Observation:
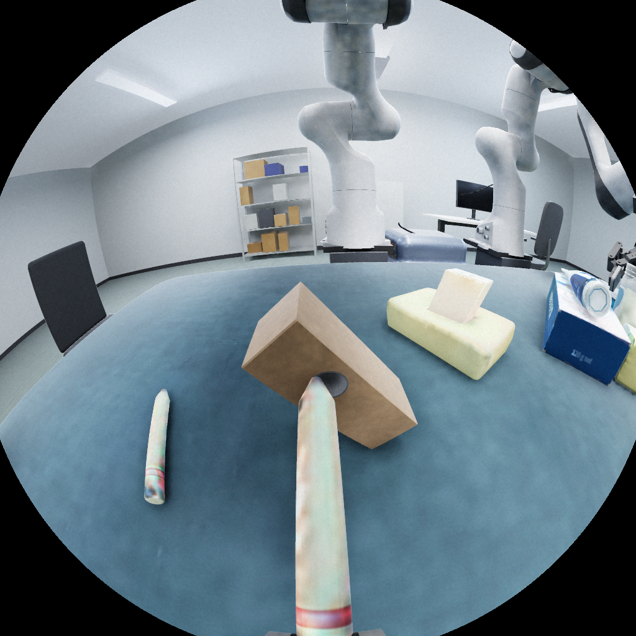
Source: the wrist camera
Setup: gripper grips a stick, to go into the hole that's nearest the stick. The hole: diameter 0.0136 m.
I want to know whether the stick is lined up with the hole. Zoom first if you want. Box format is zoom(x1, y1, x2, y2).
zoom(220, 300, 430, 510)
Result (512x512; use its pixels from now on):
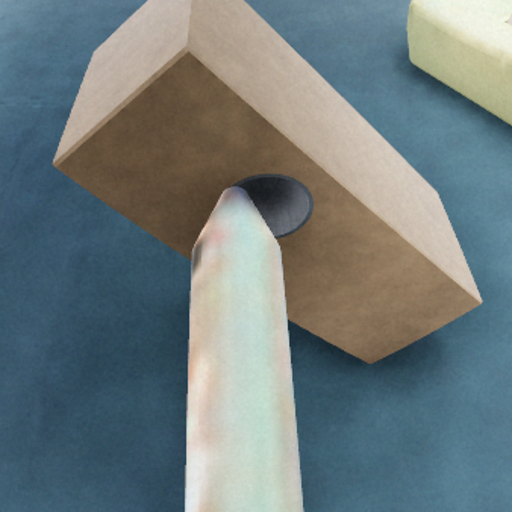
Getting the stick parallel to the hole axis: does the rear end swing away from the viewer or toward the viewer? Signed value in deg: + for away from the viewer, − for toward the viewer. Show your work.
If it were straight, the stick would be seen about 43° from end-on
It's seen about 48° from end-on
Its rear end leans 48 - 43 = 5° away from the viewer, so its leading end points toward the viewer
Final answer: -5
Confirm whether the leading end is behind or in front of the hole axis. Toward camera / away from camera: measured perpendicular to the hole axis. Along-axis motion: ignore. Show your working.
Leading end at (234, 193), hole at (266, 208)
Gap along the axis ≈ 2.2 mm
Pushed straight in, it lands at (234, 183)
Its miss has a component of 27.3 px toward the viewer
Scale that way ≈ 4.63 px/mm
Offset = 27.3 / 4.63 = 5.9 mm
Final answer: in front
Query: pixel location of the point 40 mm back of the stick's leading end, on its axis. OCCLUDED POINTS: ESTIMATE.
(242, 460)
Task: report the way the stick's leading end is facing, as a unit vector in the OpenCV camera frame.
[-0.03, -0.55, 0.84]
